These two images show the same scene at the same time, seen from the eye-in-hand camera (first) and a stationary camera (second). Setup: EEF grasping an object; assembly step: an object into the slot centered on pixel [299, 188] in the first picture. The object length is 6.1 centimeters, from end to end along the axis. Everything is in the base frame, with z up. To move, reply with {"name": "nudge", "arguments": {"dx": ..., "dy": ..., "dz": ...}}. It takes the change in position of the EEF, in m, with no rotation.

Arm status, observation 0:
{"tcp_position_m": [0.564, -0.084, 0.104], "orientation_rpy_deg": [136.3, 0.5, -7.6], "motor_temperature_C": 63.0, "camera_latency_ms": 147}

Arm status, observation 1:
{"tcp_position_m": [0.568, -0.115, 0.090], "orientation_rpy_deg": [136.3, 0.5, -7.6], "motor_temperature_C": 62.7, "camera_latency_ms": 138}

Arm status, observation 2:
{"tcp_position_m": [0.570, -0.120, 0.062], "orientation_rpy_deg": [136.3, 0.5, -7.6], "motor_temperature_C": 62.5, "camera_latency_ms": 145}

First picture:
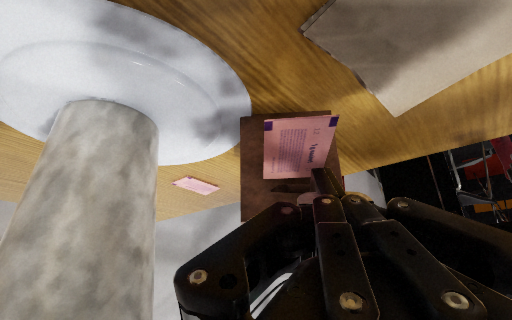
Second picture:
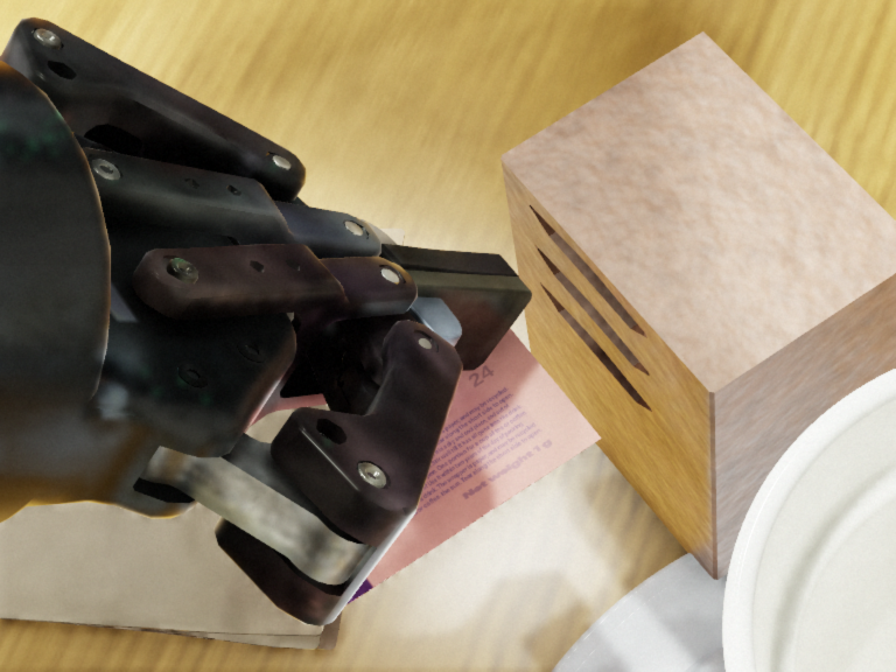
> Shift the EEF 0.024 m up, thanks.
{"name": "nudge", "arguments": {"dx": 0.000, "dy": 0.000, "dz": 0.024}}
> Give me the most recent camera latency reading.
145 ms
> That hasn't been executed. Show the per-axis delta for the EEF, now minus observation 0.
[0.006, -0.036, -0.042]
